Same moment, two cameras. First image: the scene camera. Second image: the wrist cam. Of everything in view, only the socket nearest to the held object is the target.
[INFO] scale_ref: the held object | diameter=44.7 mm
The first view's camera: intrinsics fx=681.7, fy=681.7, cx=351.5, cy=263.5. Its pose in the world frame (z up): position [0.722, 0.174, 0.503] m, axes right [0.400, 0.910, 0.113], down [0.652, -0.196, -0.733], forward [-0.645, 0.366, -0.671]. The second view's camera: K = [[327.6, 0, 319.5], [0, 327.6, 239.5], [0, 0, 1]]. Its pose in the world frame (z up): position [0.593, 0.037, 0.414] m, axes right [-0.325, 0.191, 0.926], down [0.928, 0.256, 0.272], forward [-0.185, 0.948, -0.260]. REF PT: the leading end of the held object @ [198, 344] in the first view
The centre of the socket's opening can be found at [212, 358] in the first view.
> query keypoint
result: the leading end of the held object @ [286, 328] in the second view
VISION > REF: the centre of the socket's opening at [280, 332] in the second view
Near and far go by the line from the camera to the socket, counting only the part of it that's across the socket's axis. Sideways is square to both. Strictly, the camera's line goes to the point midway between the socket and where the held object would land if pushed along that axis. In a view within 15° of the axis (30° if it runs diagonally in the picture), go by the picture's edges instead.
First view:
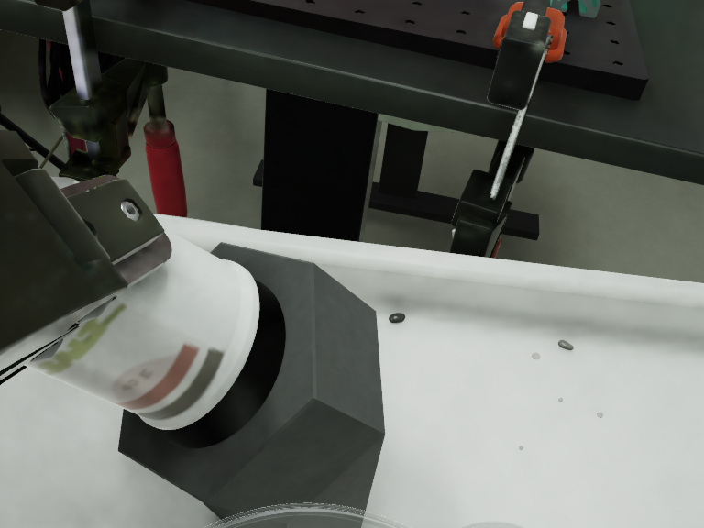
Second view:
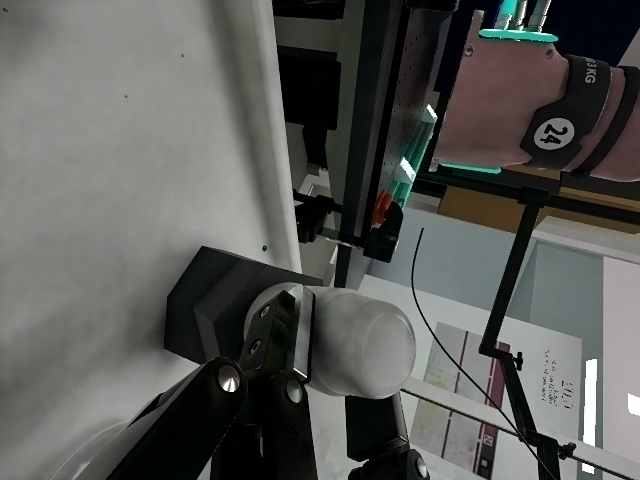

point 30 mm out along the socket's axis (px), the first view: [122, 314]
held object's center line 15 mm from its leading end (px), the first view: [150, 320]
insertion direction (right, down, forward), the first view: [0.51, 0.43, 0.75]
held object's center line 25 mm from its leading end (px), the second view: [313, 334]
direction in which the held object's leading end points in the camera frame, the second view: [-0.54, 0.12, 0.83]
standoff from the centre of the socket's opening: 3.9 mm
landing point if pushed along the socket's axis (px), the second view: [282, 326]
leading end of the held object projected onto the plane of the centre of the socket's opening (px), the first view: [209, 349]
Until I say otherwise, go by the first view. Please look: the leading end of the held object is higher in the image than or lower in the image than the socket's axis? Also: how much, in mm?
1.6 mm higher
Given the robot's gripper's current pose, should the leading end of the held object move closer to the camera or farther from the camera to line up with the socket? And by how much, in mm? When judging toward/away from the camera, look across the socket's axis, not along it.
2.7 mm closer
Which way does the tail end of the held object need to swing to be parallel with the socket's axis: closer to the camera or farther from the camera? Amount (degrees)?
10° closer
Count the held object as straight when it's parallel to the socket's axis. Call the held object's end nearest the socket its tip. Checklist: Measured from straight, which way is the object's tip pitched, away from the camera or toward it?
The tip is pitched 10° toward the camera.
